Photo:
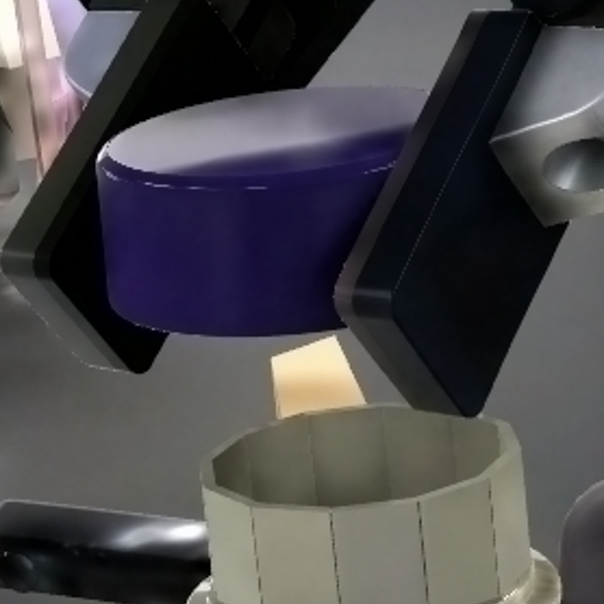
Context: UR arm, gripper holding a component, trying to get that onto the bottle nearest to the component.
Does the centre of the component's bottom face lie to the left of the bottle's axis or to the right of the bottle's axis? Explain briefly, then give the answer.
Leading end at (299, 282), bottle at (359, 454)
Gap along the axis ≈ 19.1 mm
Pushed straight on, it lands at (317, 450)
Its miss has a component of 40.8 px to the left
Scale that way ≈ 9.22 px/mm
Offset = 40.8 / 9.22 = 4.4 mm
=> Left

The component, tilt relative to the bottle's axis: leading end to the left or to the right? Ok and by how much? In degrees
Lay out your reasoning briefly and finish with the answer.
Leading end at (299, 282)
10 mm back along its center line: (288, 192)
If it were straight, that would be at (289, 192)
The difference has a component of 0.5 px to the left
At about 9.4 px/mm, that's 0.5 / 9.4 = 0.1 mm
Its top leans asin(0.1 / 10) = 1° that way, so its leading end points to the right
=> Right, 1°

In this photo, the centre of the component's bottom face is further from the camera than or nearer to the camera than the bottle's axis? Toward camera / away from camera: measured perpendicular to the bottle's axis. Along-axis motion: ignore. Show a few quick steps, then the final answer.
Leading end at (299, 282), bottle at (359, 454)
Gap along the axis ≈ 19.1 mm
Pushed straight on, it lands at (317, 450)
Its miss has a component of 8.2 px further from the camera
Scale that way ≈ 3.0 px/mm
Offset = 8.2 / 3.0 = 2.7 mm
=> Further
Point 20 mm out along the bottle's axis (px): (340, 277)
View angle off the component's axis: 74°
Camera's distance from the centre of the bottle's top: 35.3 cm
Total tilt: 0°
